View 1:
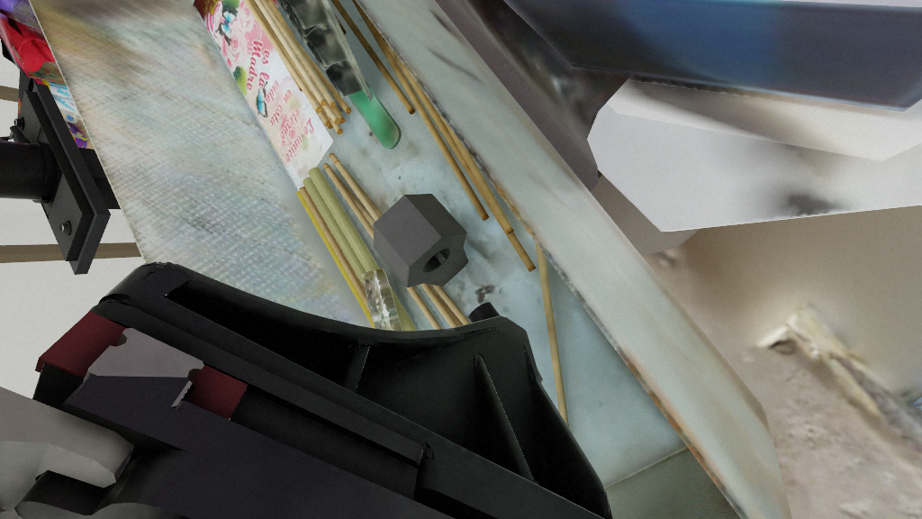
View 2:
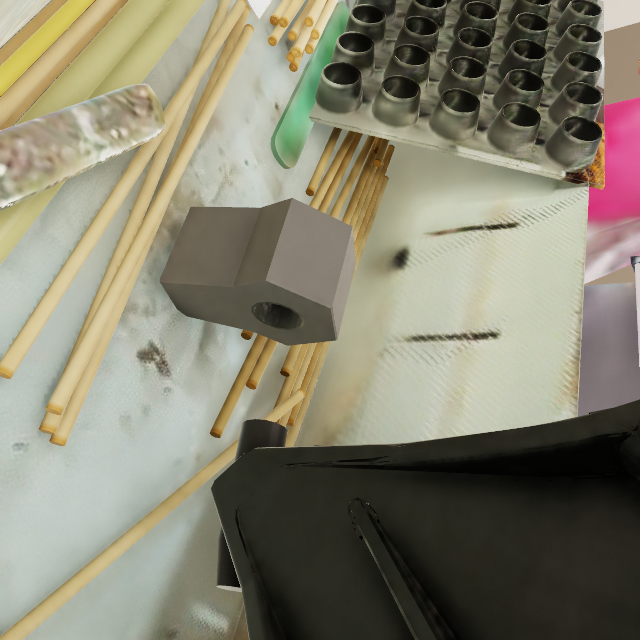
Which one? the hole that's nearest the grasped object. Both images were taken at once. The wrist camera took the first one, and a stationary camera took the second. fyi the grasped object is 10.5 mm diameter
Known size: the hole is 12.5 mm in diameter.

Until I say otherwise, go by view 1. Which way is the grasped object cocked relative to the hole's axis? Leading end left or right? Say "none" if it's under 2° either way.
right
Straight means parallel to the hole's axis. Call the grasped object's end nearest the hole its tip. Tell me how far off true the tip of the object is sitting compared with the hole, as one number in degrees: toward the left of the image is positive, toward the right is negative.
-4°
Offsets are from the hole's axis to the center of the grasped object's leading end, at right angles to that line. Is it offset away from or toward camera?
Toward
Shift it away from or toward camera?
Away
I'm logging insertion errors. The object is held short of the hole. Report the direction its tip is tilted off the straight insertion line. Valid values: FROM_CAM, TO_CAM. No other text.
FROM_CAM
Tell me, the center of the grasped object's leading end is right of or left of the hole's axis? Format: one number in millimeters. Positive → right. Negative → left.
0
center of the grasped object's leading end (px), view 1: (479, 311)
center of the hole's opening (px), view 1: (437, 260)
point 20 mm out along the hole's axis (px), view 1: (468, 297)
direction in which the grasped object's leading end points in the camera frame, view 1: [-0.54, -0.72, 0.44]
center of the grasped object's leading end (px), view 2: (264, 428)
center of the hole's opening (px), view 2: (277, 316)
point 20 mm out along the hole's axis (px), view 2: (255, 390)
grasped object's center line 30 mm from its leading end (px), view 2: (238, 571)
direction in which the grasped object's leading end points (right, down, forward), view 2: [0.12, -0.84, 0.52]
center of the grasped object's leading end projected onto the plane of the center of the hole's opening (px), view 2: (295, 319)
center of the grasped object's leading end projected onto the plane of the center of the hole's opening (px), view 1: (434, 257)
